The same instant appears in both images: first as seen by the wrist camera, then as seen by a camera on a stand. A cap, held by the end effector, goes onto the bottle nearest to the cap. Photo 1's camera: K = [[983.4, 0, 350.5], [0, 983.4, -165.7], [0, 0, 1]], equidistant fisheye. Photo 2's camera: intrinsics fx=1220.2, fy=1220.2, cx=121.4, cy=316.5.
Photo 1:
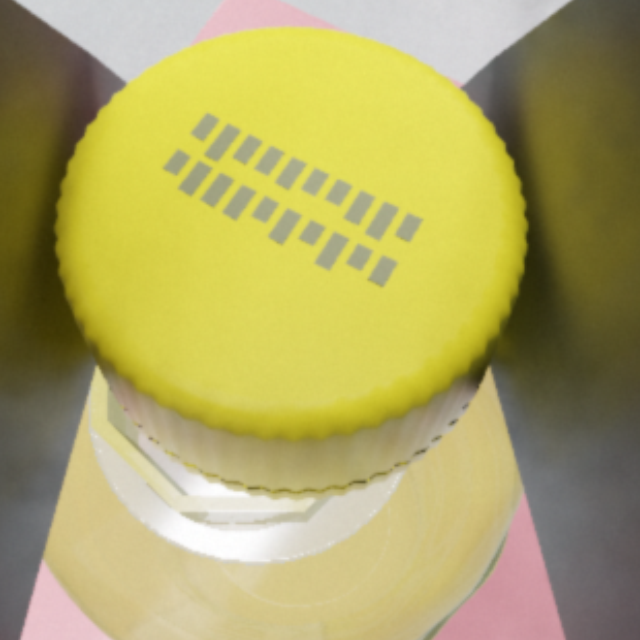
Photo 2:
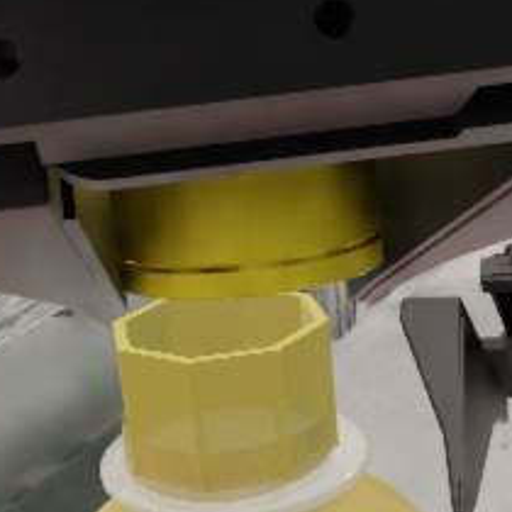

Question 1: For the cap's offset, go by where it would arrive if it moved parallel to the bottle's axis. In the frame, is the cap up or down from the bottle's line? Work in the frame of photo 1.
It's up from the line in the frame.
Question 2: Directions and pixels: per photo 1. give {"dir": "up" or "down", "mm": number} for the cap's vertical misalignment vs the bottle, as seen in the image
{"dir": "up", "mm": 4.1}
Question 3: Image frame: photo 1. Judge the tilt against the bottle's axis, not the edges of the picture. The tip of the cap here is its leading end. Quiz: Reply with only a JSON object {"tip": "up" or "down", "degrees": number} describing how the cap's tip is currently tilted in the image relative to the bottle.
{"tip": "down", "degrees": 6}
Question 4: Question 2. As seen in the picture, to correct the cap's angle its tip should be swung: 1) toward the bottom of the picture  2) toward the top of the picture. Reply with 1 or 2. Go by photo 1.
2
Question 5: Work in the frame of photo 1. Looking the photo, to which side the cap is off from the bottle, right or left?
Right
